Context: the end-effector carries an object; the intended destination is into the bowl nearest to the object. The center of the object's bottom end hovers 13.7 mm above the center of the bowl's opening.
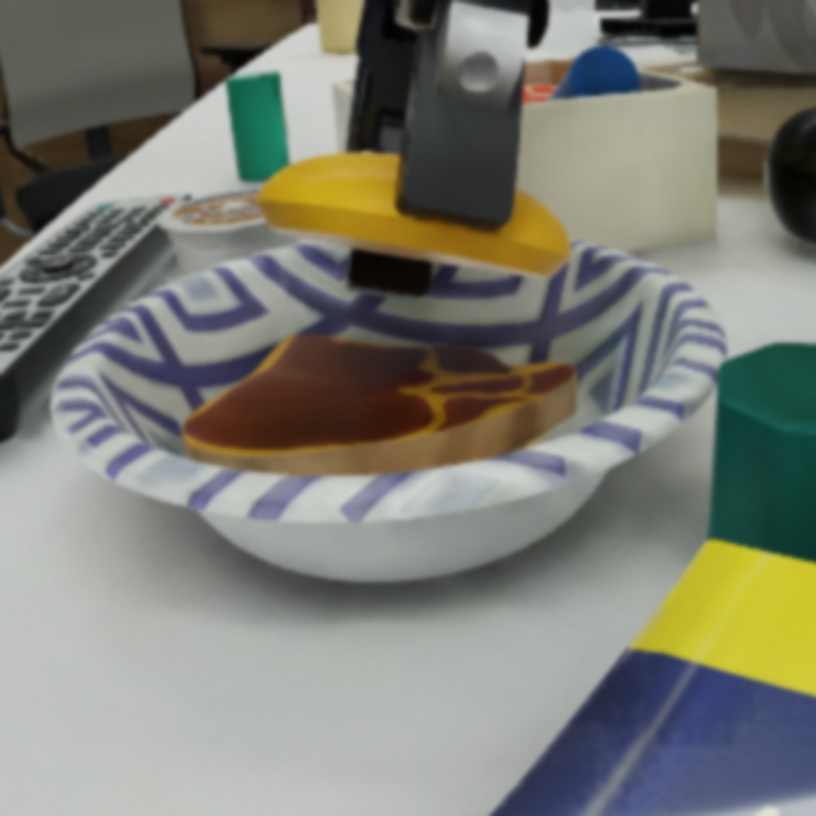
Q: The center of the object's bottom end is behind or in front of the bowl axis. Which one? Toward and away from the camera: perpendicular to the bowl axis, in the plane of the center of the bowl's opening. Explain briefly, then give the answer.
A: Lower end at [408, 255], bowl at [384, 321]
Gap along the axis ≈ 13.7 mm
Pushed straight in, it lands at [413, 312]
Its miss has a component of 6.7 px away from the viewer
Scale that way ≈ 1.62 px/mm
Offset = 6.7 / 1.62 = 4.1 mm
Final answer: Behind
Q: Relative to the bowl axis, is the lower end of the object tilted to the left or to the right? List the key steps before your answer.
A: Lower end at [408, 255]
10 mm back along its center line: [416, 211]
If it were straight, that would be at [404, 212]
The difference has a component of 12.2 px to the right
At about 4.49 px/mm, that's 12.2 / 4.49 = 2.7 mm
Its back end leans asin(2.7 / 10) = 16° that way, so its lower end points to the left
Final answer: Left
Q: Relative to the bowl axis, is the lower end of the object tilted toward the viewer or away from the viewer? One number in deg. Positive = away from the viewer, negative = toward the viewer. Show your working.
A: If it were straight, the object would be seen about 72° from end-on
It's seen about 92° from end-on
Its back end leans 92 - 72 = 20° away from the viewer, so its lower end points toward the viewer
Final answer: -20
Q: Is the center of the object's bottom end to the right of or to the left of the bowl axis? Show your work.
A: Lower end at [408, 255], bowl at [384, 321]
Gap along the axis ≈ 13.7 mm
Pushed straight in, it lands at [413, 312]
Its miss has a component of 30.0 px to the right
Scale that way ≈ 4.41 px/mm
Offset = 30.0 / 4.41 = 6.8 mm
Final answer: Right
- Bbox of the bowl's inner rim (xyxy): [93, 234, 680, 474]
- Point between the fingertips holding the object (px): [407, 291]
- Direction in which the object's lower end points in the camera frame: [-0.18, 0.98, 0.01]
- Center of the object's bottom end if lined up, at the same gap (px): [378, 264]
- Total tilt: 25°
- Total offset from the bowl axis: 8.0 mm
